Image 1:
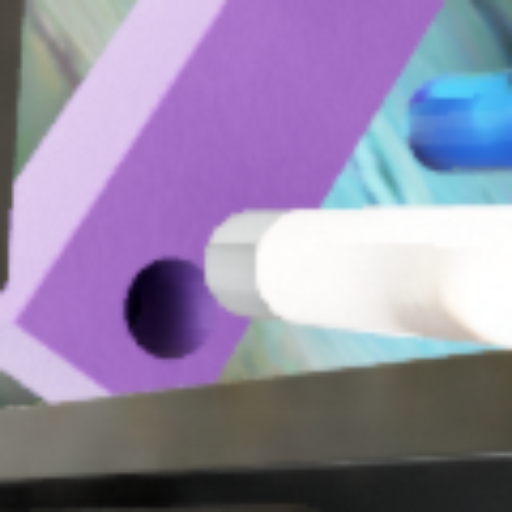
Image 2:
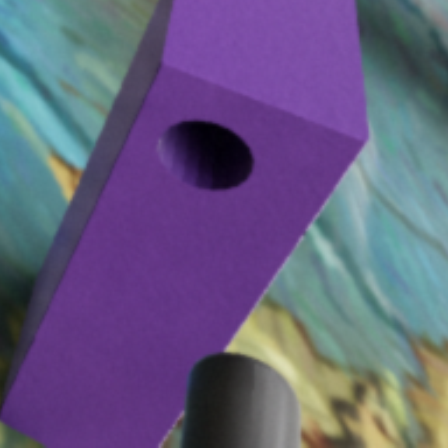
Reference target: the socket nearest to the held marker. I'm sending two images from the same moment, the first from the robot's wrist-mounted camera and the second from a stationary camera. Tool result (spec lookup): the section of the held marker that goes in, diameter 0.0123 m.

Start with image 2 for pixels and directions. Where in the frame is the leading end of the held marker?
(243, 380)
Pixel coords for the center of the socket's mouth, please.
(204, 155)
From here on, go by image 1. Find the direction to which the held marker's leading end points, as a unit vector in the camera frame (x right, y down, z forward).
[-0.45, 0.10, 0.89]
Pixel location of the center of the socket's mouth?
(171, 308)
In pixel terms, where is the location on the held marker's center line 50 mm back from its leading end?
(484, 274)
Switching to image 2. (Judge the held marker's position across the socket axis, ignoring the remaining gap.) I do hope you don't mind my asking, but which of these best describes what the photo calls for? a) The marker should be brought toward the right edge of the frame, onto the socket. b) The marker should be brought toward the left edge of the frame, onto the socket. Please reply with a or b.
b
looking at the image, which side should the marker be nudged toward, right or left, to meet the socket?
left
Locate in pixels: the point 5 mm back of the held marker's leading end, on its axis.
(241, 418)
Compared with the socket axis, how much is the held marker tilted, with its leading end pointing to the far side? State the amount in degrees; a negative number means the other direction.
1.0
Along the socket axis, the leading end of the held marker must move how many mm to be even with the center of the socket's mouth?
32.5 mm
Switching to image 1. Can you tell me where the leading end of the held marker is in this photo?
(244, 263)
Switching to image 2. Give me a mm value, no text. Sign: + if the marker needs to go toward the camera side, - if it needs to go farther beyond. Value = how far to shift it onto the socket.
4.0
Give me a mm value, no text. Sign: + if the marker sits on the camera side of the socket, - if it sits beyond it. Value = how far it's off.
-4.0
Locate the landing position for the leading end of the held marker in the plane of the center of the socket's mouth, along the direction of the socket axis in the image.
(253, 186)
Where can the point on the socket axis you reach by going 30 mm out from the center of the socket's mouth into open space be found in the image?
(184, 323)
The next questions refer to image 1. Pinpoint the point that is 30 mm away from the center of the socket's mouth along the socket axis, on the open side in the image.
(275, 314)
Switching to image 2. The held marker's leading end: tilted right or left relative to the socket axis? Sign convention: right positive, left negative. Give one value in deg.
0.0
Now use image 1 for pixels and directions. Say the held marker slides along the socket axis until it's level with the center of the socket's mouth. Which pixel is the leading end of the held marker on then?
(134, 263)
